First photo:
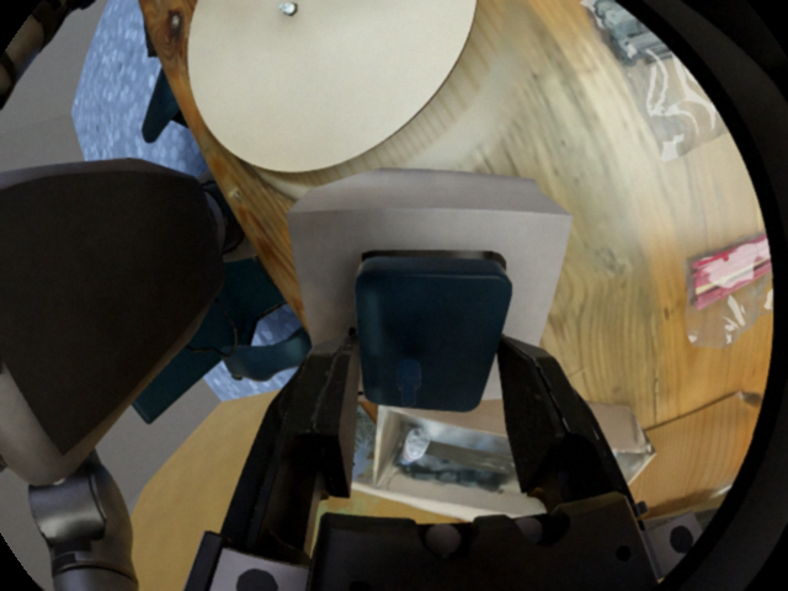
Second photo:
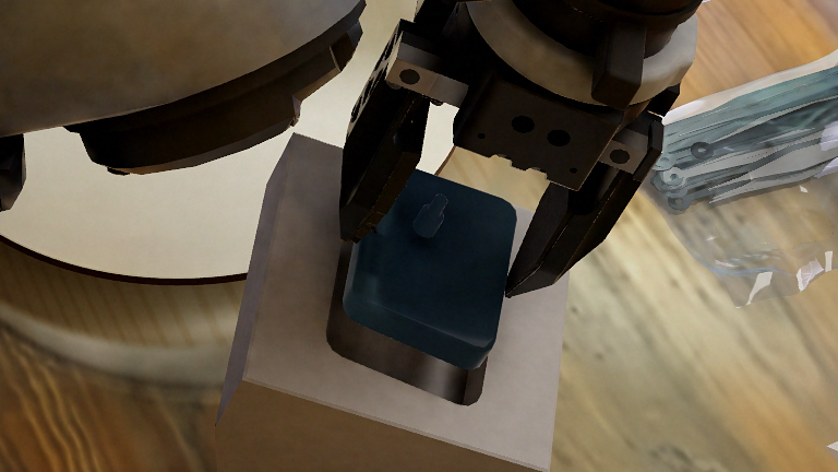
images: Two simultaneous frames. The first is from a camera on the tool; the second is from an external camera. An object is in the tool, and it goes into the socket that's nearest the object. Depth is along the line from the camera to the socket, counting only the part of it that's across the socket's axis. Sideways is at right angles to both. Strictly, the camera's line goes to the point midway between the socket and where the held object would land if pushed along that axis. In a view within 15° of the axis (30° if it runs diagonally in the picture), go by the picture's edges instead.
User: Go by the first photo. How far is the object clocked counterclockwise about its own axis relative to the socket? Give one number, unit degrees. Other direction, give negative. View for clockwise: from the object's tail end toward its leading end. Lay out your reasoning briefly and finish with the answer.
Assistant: Across its leading end, its midline runs from (362, 334) to (491, 336)
Matched to the socket, that would run from (362, 335) to (492, 335)
So it's rolled about 1° clockwise
Answer: -1
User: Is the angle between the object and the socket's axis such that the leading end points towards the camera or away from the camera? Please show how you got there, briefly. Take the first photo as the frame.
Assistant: If it were straight, the object would be seen about 41° from end-on
It's seen about 38° from end-on
Its tail end leans 41 - 38 = 3° towards the camera, so its leading end points away from the camera
Answer: away
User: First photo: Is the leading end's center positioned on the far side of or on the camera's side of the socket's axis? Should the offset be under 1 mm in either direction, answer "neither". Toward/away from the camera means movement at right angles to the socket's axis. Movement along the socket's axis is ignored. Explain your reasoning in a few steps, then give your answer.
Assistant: The first photo: leading end at (428, 336), socket at (428, 328)
The second photo: leading end at (425, 273), socket at (417, 297)
Let g be the gap along the axis, d the offset away from the first photo's camera, and s the offset to the right in the first photo
s ≈ -0.5 mm
In the first photo it looks 2.5 mm out along the axis: 0.64 g + 0.77 d = 2.5
In the second photo it looks 7.1 mm out along the axis: 0.62 g - 0.7 d + 0.35 s = 7.1
Solving: g = 7.9 mm, d = -3.4 mm
Answer: camera's side
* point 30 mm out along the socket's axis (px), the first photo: (434, 390)
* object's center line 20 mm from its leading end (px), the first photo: (431, 376)
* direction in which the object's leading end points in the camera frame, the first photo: [0.03, -0.51, 0.86]
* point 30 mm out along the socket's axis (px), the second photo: (453, 243)
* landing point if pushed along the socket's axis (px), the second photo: (415, 287)
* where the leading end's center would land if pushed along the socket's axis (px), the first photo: (426, 322)
